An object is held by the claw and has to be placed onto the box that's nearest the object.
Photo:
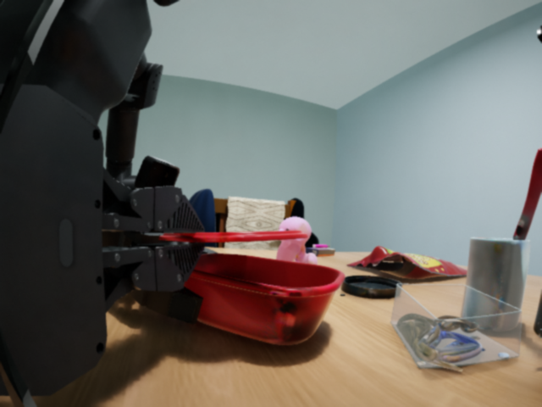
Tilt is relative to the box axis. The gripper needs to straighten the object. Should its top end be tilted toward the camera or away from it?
toward

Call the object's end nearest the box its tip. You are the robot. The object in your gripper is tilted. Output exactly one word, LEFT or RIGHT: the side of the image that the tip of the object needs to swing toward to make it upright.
LEFT

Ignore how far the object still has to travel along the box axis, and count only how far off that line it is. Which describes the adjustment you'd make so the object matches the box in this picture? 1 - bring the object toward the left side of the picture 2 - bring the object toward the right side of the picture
2
